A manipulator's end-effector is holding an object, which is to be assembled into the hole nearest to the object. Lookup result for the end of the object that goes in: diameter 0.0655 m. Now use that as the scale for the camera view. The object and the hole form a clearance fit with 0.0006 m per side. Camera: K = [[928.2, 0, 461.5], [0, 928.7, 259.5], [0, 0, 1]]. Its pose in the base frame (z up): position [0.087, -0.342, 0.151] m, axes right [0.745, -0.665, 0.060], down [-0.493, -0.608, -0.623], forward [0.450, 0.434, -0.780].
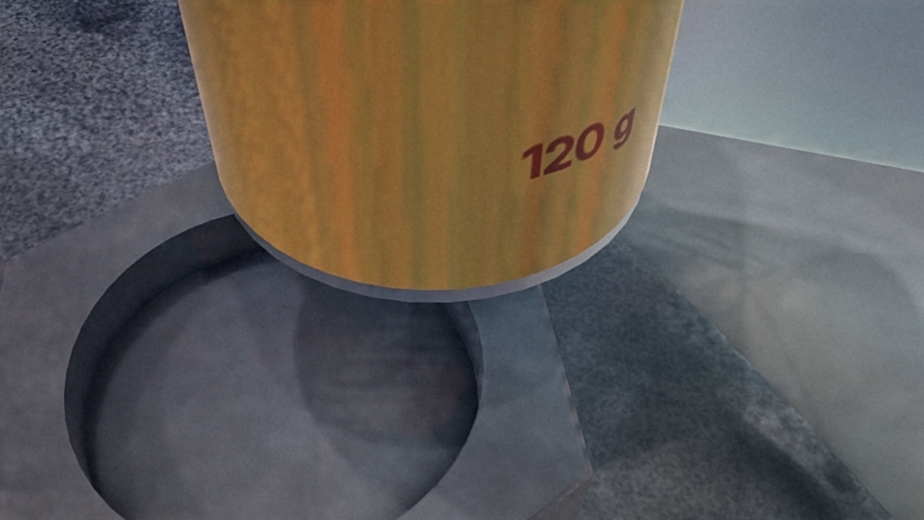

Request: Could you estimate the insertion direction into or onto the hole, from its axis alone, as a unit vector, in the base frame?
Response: [0.00, 0.00, -1.00]
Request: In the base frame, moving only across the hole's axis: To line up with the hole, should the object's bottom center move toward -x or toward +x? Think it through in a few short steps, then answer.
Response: Move to the right ≈ -26.0 mm, along [0.81, -0.58, 0.00]
Move away from the viewer ≈ -19.4 mm, along [0.58, 0.81, 0.00]
x: -26.0 × 0.81 + -19.4 × 0.58 = -32.3 mm
Answer: -x
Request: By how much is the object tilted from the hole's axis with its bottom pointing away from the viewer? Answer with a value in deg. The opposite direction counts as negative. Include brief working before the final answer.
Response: If it were straight, the object would be seen about 46° from end-on
It's seen about 51° from end-on
Its back end leans 51 - 46 = 5° away from the viewer, so its bottom points toward the viewer
Answer: -5
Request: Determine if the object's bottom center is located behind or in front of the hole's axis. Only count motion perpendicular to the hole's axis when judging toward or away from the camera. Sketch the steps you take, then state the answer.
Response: Bottom at (434, 144), hole at (279, 360)
Gap along the axis ≈ 28.6 mm
Pushed straight in, it lands at (428, 259)
Its miss has a component of 92.3 px away from the viewer
Scale that way ≈ 4.76 px/mm
Offset = 92.3 / 4.76 = 19.4 mm
Answer: behind
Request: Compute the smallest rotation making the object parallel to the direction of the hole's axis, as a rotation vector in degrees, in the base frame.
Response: [6, -1, 0]
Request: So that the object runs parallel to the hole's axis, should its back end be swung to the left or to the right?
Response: right
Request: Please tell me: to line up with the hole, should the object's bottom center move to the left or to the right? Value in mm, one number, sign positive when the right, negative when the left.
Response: -26.0
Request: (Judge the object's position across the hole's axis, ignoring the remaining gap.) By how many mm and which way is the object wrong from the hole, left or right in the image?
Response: 26.0 mm right
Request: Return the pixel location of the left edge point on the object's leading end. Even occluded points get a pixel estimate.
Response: (221, 157)
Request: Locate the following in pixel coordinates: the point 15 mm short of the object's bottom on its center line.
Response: (433, 62)
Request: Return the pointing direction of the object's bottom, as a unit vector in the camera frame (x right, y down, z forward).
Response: [-0.01, 0.69, 0.72]
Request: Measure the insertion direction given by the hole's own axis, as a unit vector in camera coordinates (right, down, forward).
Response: [-0.06, 0.62, 0.78]
